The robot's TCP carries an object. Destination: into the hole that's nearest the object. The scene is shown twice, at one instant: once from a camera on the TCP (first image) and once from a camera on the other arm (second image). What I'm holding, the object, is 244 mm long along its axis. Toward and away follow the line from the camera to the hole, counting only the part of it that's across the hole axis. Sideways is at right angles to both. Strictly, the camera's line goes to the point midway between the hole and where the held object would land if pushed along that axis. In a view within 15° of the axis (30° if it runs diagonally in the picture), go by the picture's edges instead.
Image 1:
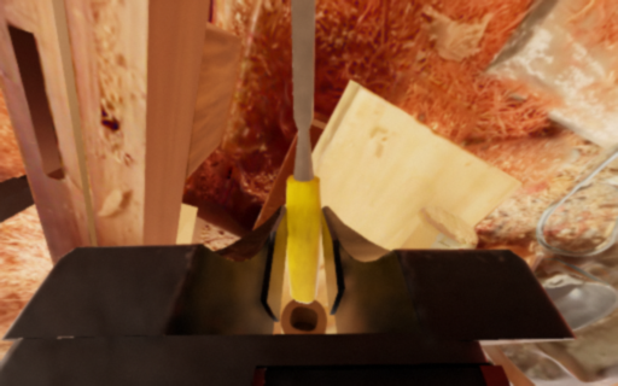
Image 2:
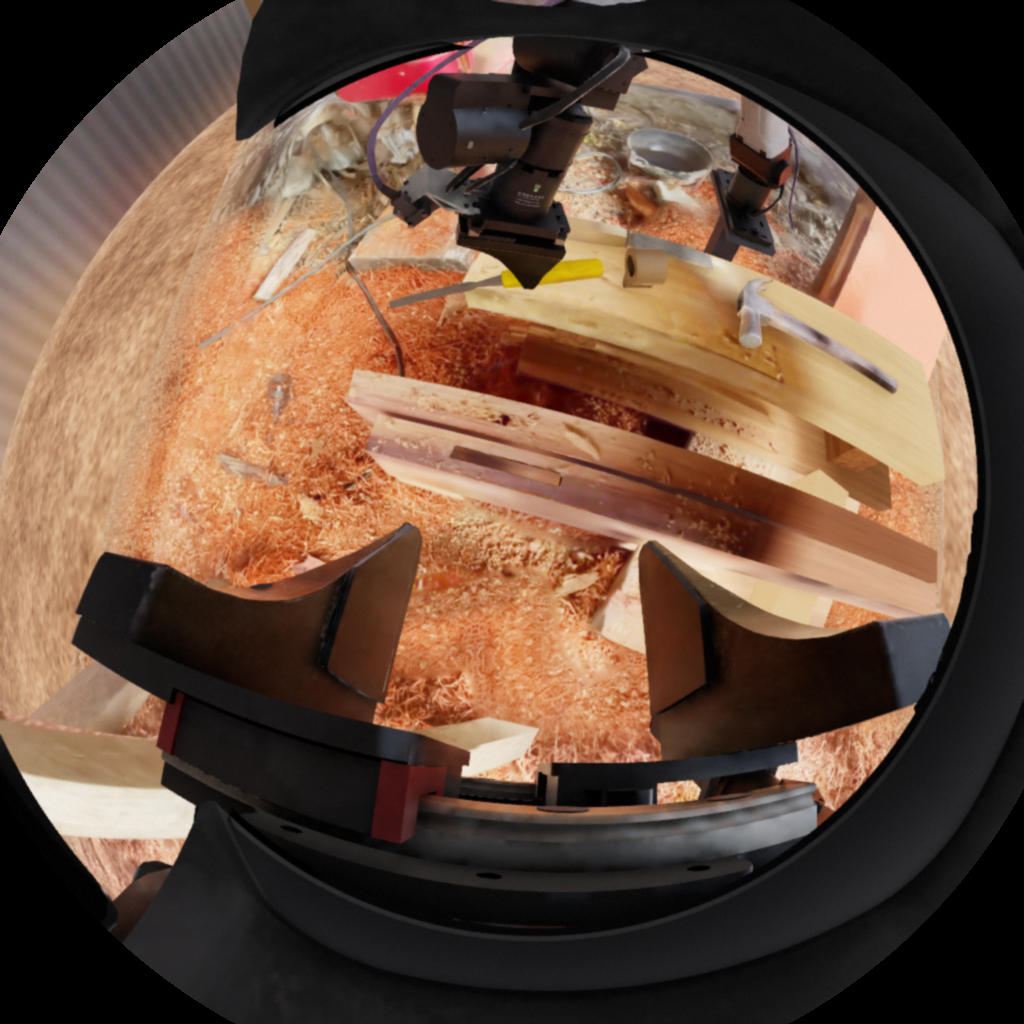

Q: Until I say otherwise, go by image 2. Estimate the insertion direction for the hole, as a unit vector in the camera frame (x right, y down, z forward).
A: [0.99, -0.12, -0.02]
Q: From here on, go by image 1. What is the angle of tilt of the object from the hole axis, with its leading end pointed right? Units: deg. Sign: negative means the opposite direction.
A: 0.2
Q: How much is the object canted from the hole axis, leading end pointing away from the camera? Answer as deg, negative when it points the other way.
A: -4.6
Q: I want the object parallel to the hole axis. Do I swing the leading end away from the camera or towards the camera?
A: away
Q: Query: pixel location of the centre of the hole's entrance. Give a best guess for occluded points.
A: (303,318)
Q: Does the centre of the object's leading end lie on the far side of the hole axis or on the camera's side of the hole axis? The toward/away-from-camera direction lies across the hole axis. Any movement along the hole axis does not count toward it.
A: far side
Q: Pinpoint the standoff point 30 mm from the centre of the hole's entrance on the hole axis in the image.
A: (303,300)
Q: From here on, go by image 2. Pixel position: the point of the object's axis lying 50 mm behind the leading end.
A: (558,272)
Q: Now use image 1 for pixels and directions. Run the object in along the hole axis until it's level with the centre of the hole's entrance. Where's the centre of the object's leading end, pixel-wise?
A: (303,315)
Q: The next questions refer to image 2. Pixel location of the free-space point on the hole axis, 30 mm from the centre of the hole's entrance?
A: (605,266)
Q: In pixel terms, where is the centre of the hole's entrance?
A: (630,266)
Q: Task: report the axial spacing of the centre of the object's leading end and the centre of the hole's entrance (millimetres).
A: 32.5 mm
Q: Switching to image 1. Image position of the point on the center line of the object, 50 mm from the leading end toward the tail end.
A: (303,253)
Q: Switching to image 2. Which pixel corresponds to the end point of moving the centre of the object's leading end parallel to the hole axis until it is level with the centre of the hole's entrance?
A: (630,267)
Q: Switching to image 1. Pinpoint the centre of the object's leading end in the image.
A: (303,296)
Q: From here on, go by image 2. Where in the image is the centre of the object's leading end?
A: (602,267)
